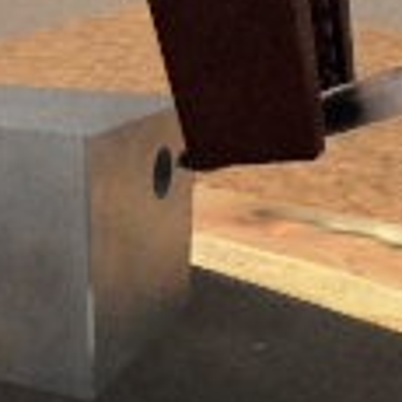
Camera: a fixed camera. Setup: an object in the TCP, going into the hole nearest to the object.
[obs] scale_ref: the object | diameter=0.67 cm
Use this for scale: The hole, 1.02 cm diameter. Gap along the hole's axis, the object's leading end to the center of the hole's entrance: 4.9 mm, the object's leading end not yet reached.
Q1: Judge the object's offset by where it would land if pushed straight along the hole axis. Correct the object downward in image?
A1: Yes

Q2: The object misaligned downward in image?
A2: No

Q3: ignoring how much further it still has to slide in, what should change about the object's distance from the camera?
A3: make it farther

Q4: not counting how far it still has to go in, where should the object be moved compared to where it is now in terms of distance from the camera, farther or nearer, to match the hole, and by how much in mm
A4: farther, 6 mm

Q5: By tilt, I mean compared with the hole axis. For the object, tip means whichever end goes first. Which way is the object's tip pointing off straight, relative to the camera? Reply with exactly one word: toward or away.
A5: away

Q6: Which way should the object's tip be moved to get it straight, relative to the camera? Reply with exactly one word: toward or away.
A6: toward

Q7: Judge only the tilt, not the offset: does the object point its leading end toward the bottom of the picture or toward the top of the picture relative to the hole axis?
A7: down

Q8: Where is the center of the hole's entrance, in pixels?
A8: (162, 173)

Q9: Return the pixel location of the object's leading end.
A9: (176, 163)

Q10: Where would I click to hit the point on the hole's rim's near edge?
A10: (153, 172)

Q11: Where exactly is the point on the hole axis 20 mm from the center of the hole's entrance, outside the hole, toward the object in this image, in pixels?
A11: (262, 184)

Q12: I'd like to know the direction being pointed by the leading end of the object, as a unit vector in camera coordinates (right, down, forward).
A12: [-0.76, 0.07, 0.65]

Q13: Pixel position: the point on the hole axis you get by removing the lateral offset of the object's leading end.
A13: (186, 176)

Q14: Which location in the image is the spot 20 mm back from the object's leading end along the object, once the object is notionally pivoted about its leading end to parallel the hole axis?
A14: (283, 174)

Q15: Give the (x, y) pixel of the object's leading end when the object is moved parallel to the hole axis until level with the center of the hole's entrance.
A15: (152, 160)
